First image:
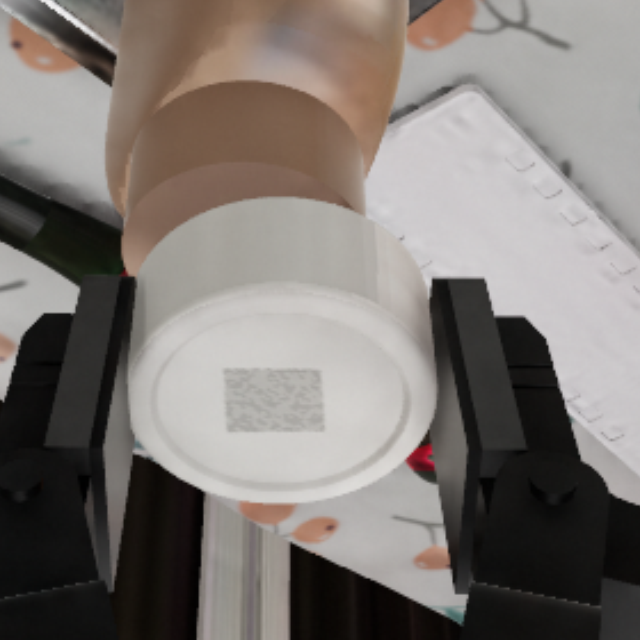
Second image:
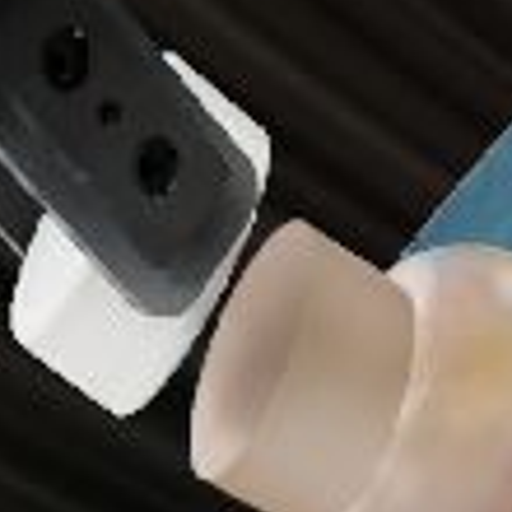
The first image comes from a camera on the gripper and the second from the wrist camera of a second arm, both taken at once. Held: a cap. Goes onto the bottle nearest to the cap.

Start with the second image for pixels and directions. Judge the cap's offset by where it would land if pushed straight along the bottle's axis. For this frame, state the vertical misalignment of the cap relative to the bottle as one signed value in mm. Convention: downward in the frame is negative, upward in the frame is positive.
+4.3 mm
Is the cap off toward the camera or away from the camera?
toward the camera
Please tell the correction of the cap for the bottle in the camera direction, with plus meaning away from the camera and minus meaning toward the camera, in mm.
+4.7 mm
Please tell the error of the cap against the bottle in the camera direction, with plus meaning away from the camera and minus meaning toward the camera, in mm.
-4.7 mm
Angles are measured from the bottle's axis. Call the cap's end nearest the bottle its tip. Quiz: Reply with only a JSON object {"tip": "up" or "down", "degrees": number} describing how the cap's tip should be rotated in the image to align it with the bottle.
{"tip": "up", "degrees": 5}
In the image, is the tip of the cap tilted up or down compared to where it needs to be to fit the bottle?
down
